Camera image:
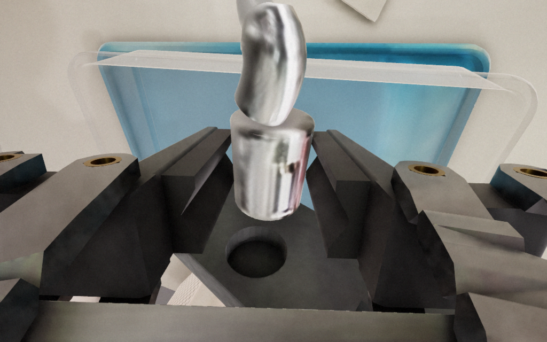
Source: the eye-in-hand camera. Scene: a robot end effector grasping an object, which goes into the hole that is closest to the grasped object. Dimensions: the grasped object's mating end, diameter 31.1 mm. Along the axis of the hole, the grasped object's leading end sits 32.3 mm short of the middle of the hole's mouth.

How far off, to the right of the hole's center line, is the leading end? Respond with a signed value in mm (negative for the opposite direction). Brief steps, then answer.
Leading end at (267, 197), hole at (256, 249)
Gap along the axis ≈ 32.3 mm
Pushed straight in, it lands at (264, 241)
Its miss has a component of 7.6 px right
Scale that way ≈ 1.84 px/mm
Offset = 7.6 / 1.84 = 4.1 mm
So: 4.1

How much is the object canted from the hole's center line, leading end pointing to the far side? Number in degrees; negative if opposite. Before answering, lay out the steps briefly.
If it were straight, the object would be seen about 49° from end-on
It's seen about 49° from end-on
Its tail end leans 49 - 49 = 0°
So: 0

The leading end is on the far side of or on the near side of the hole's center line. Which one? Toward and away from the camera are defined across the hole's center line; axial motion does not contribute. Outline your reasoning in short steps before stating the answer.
Leading end at (267, 197), hole at (256, 249)
Gap along the axis ≈ 32.3 mm
Pushed straight in, it lands at (264, 241)
Its miss has a component of 8.0 px to the far side
Scale that way ≈ 1.52 px/mm
Offset = 8.0 / 1.52 = 5.3 mm
So: far side
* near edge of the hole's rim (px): (254, 278)
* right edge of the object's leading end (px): (300, 198)
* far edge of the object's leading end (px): (268, 177)
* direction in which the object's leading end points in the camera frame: [-0.06, 0.82, 0.57]
